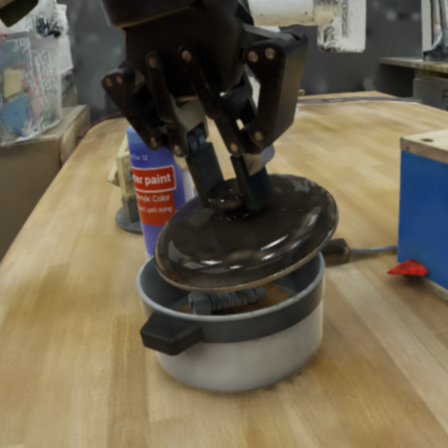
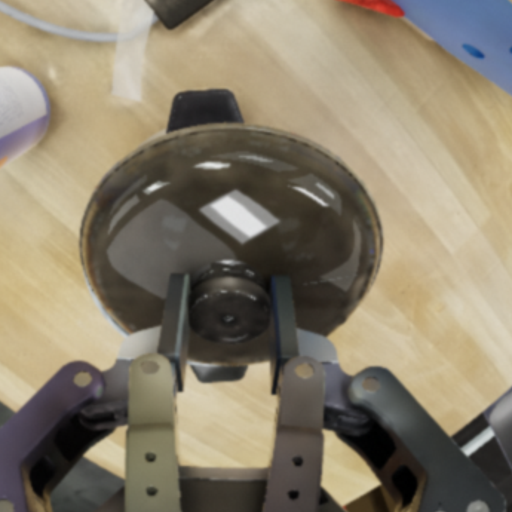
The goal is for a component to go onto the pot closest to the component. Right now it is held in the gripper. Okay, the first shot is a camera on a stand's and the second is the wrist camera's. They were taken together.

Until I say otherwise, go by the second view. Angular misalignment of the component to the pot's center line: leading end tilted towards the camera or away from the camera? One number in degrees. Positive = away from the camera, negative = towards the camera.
-12.1

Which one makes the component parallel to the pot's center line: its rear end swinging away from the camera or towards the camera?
Towards

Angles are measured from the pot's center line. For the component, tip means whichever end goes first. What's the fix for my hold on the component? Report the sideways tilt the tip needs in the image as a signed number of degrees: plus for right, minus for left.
-6.1°

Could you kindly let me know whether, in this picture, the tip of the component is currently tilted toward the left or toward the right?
The tip is tilted toward the right.

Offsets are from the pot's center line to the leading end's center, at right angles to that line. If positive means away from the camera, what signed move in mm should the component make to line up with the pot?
+12 mm

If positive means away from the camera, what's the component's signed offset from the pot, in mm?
-12 mm

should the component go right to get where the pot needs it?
no
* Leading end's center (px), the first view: [244, 230]
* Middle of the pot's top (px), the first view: [229, 265]
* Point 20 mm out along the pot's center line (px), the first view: [226, 237]
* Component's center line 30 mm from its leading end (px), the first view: [231, 191]
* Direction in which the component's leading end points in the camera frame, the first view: [0.24, 0.82, 0.52]
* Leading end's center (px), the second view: [231, 262]
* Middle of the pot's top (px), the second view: [214, 266]
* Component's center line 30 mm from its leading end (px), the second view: [230, 316]
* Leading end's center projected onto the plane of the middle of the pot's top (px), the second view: [227, 241]
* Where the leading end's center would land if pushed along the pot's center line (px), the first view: [247, 258]

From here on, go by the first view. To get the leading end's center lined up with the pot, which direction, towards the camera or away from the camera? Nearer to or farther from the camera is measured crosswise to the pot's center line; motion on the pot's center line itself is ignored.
Towards

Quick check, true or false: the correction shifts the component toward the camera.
True

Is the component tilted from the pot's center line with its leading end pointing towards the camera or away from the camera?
Away
